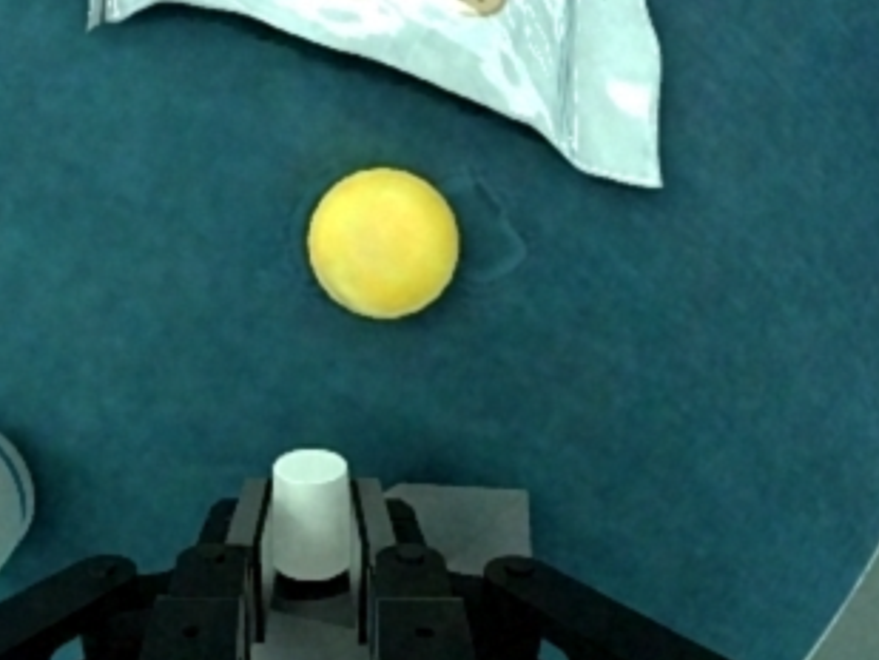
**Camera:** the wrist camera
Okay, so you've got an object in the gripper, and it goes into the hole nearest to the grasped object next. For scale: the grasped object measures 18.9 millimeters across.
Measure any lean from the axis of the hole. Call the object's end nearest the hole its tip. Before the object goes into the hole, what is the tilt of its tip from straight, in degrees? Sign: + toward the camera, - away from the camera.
-14°
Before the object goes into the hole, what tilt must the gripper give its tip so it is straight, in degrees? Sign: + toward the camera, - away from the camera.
+14°
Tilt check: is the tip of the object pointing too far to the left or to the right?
left
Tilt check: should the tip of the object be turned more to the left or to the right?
right
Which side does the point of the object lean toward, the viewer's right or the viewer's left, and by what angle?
The viewer's left, 6°
